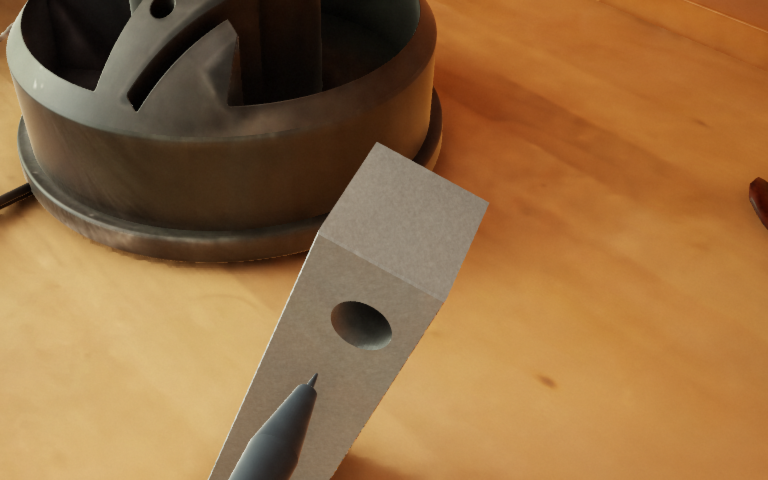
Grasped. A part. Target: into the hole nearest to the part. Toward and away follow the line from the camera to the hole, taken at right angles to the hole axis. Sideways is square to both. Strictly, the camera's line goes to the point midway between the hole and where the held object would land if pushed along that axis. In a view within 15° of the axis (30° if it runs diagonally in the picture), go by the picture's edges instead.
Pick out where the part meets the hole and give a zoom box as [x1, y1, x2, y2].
[130, 130, 480, 480]
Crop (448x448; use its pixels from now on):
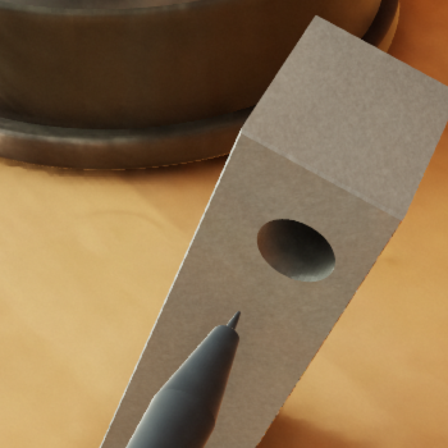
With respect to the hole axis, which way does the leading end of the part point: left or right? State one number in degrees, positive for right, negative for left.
0
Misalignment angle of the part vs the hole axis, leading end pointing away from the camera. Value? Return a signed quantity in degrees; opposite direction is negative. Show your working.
Leading end at (239, 311)
20 mm back along its center line: (183, 414)
If it were straight, that would be at (179, 419)
The difference has a component of 6.1 px towards the camera
At about 4.12 px/mm, that's 6.1 / 4.12 = 1.5 mm
Its rear end leans asin(1.5 / 20) = 4° that way, so its leading end points away from the camera
=> 4
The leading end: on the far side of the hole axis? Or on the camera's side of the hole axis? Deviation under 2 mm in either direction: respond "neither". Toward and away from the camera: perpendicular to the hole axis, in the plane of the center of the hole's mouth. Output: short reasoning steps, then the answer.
Leading end at (239, 311), hole at (295, 251)
Gap along the axis ≈ 16.5 mm
Pushed straight in, it lands at (281, 235)
Its miss has a component of 6.5 px towards the camera
Scale that way ≈ 4.28 px/mm
Offset = 6.5 / 4.28 = 1.5 mm
=> neither
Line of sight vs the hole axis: 49 deg
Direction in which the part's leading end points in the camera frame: [0.31, -0.56, 0.77]
